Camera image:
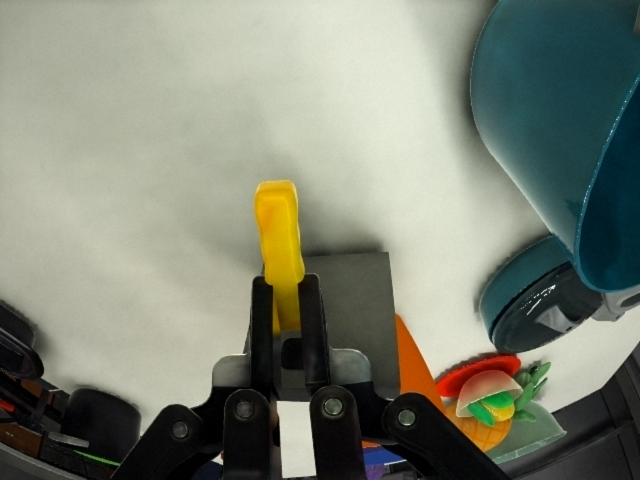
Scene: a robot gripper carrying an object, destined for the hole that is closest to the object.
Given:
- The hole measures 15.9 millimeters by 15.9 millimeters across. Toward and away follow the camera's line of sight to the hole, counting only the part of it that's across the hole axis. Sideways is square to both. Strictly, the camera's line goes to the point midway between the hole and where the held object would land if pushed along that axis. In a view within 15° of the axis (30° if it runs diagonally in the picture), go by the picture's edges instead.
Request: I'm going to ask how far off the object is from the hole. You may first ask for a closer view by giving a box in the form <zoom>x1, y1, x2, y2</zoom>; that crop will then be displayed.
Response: <zoom>180, 240, 380, 440</zoom>
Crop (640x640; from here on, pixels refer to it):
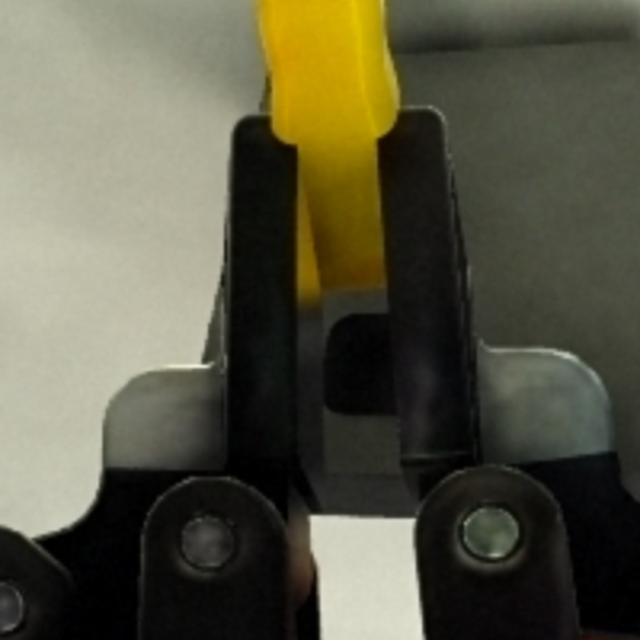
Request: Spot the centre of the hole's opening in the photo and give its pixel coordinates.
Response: (380, 362)
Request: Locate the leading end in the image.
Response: (357, 264)
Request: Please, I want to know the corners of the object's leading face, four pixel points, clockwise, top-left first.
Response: (312, 235), (402, 229), (404, 294), (308, 300)
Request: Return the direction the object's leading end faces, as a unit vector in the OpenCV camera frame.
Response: [0.04, 0.87, 0.50]
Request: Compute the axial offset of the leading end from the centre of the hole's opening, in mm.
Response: 25.1 mm
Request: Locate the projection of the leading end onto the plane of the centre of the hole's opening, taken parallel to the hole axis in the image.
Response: (397, 364)
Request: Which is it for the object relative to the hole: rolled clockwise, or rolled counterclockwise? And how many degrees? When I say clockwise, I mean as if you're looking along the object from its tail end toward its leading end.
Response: Counterclockwise, 8°
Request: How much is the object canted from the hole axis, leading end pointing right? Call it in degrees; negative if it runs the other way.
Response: -10
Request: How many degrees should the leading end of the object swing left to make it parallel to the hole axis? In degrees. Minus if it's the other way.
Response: -10
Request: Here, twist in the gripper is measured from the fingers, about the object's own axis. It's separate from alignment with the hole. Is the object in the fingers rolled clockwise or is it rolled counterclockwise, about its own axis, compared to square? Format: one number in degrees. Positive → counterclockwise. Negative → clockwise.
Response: -1
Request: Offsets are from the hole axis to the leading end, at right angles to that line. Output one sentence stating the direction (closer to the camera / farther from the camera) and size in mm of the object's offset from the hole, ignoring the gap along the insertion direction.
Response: The object is 1.2 mm closer to the camera.
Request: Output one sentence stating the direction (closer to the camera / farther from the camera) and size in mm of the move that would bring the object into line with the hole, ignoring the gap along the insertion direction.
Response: Move it 1.2 mm farther from the camera.
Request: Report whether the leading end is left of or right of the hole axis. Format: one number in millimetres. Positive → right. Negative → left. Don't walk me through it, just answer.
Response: 2.1
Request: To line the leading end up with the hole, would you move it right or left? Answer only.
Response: Left
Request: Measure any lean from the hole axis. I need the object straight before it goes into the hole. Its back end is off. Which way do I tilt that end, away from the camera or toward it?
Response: Toward the camera.
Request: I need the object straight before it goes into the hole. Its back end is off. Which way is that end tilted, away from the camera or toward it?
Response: Away from the camera.
